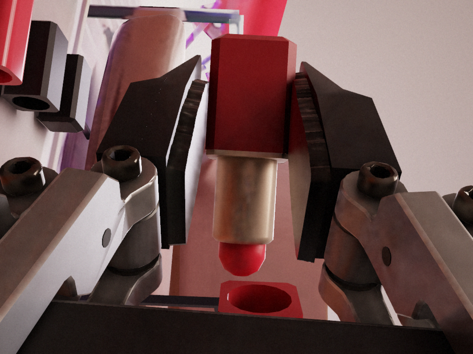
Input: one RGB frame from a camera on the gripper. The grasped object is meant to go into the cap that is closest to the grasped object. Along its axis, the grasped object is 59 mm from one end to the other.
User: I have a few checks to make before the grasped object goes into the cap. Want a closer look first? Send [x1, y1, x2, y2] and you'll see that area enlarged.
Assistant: [60, 74, 340, 354]
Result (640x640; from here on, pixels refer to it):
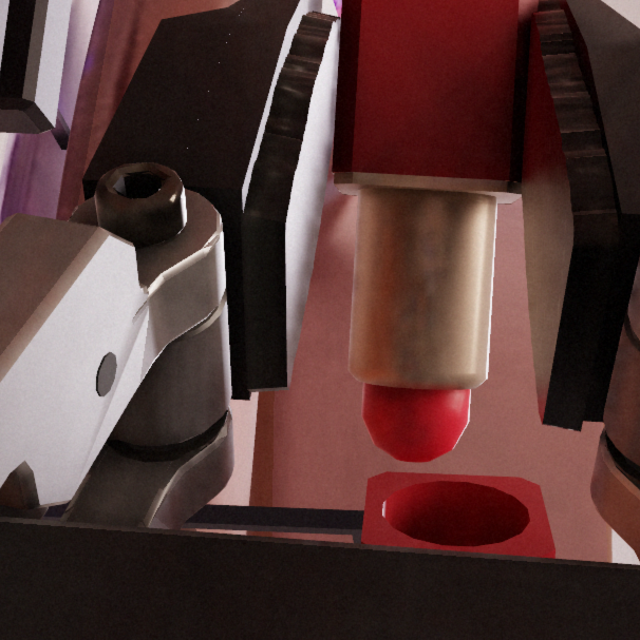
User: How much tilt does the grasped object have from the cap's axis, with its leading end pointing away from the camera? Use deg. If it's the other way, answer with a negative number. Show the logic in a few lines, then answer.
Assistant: If it were straight, the grasped object would be seen about 67° from end-on
It's seen about 81° from end-on
Its back end leans 81 - 67 = 14° away from the camera, so its leading end points towards the camera
Final answer: -14
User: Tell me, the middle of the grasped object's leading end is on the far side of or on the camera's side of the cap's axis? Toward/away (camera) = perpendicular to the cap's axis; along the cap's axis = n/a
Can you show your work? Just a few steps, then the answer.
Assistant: Leading end at x=412, y=459, cap at x=455, y=511
Gap along the axis ≈ 6.4 mm
Pushed straight in, it lands at x=410, y=512
Its miss has a component of 3.7 px towards the camera
Scale that way ≈ 3.91 px/mm
Offset = 3.7 / 3.91 = 0.9 mm
Final answer: Camera's side
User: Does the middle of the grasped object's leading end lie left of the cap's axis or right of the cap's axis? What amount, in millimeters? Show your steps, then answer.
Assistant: Leading end at x=412, y=459, cap at x=455, y=511
Gap along the axis ≈ 6.4 mm
Pushed straight in, it lands at x=410, y=512
Its miss has a component of 45.2 px left
Scale that way ≈ 8.9 px/mm
Offset = 45.2 / 8.9 = 5.1 mm
Final answer: Left, 5.1 mm
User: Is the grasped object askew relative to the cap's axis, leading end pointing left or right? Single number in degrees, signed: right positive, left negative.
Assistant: -1
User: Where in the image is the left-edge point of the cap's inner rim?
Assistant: x=381, y=507
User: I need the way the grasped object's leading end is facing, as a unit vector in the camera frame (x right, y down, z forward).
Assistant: [-0.06, 1.00, -0.03]
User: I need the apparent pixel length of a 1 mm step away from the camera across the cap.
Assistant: 3.9
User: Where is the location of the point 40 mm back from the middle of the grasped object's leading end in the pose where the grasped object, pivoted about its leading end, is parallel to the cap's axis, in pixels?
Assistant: x=428, y=98
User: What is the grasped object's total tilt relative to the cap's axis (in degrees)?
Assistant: 14 degrees
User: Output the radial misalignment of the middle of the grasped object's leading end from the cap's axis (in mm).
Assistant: 5.2 mm
